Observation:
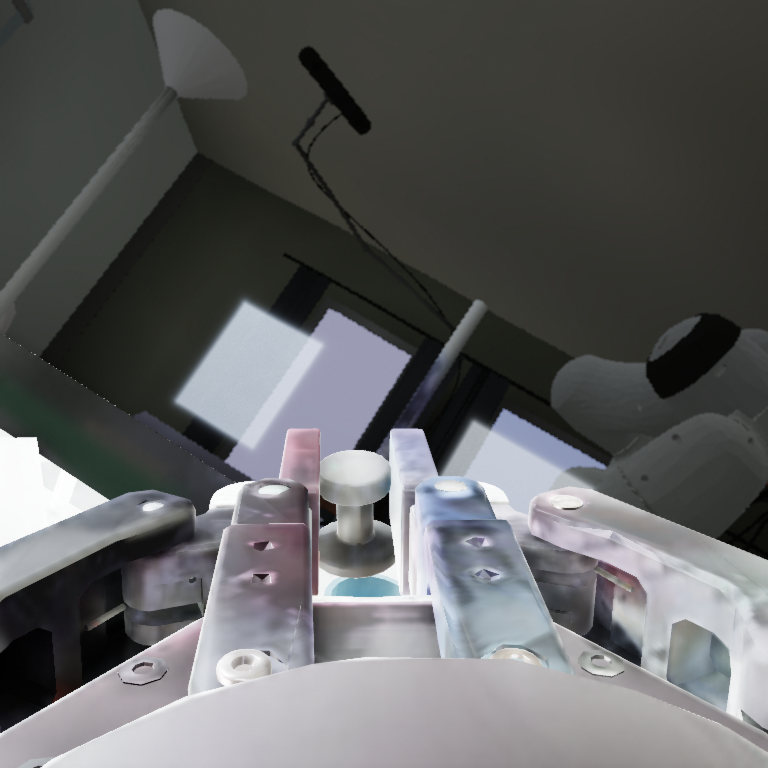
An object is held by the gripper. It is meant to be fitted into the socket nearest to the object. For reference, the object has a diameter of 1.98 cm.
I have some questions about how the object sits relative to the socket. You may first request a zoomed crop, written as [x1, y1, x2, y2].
[200, 420, 480, 700]
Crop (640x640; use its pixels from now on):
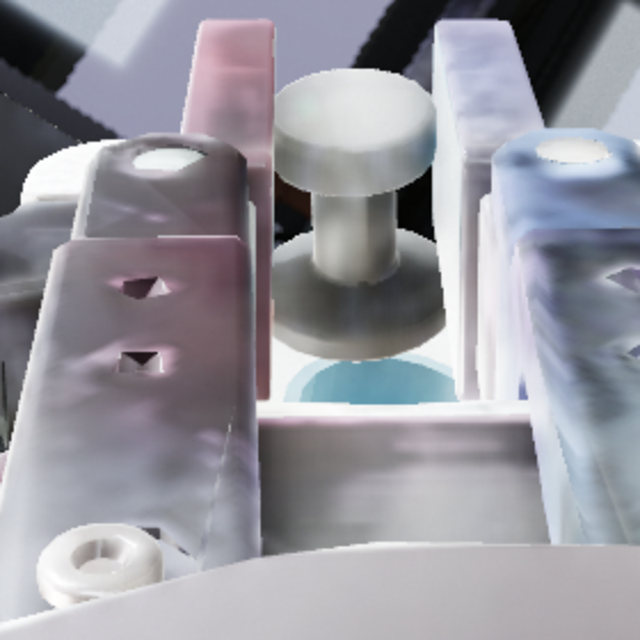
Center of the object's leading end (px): (357, 303)
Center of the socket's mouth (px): (397, 419)
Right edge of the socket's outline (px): (496, 442)
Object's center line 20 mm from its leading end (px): (351, 124)
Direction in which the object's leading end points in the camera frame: [0.01, 0.92, 0.39]
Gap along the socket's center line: 16 mm
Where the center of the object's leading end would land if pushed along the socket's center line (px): (329, 433)

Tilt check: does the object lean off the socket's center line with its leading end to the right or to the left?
Right

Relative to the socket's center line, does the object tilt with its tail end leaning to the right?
No

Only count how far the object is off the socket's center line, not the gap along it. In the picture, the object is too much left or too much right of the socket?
Too much left

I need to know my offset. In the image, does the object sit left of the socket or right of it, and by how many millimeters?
Left of it, 6 mm

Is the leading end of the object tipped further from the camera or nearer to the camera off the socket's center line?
Further

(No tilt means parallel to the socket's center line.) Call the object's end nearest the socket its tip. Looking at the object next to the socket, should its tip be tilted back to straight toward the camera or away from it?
Its tip should be tilted back toward the camera.

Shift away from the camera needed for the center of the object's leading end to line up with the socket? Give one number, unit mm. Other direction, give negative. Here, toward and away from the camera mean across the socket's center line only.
+5
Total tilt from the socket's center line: 12 degrees
